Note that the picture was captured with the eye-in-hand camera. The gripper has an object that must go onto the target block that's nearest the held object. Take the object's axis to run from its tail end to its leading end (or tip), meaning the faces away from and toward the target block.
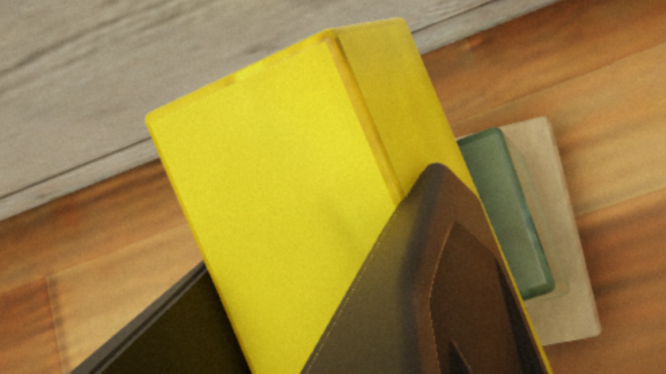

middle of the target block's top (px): [442, 232]
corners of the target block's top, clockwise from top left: [338, 179], [499, 121], [558, 291], [385, 343]
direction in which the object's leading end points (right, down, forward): [0.37, -0.17, 0.91]
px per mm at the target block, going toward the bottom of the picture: 6.0

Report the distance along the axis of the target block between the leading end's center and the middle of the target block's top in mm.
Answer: Can't tell exactly when looking along the axis: roughly 5 to 21 mm. A look from the side would help.
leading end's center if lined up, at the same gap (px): [421, 225]
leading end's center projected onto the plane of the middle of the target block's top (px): [419, 238]
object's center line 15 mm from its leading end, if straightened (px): [367, 224]

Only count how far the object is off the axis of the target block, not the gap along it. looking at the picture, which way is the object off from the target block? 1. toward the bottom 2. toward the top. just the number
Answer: 1

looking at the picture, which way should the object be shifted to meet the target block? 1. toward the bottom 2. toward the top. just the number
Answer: 2

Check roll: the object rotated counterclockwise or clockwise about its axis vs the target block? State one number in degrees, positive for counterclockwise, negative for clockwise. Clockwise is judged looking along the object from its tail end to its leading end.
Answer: 0

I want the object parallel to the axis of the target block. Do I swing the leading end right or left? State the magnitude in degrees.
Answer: 3 degrees left

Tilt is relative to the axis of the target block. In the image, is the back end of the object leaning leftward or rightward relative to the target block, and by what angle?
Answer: Leftward, 3°

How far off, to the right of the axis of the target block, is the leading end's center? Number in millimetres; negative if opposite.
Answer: -3.9

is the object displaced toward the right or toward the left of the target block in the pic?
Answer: toward the left

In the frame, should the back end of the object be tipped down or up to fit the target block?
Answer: up
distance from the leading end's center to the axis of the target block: 4.0 mm
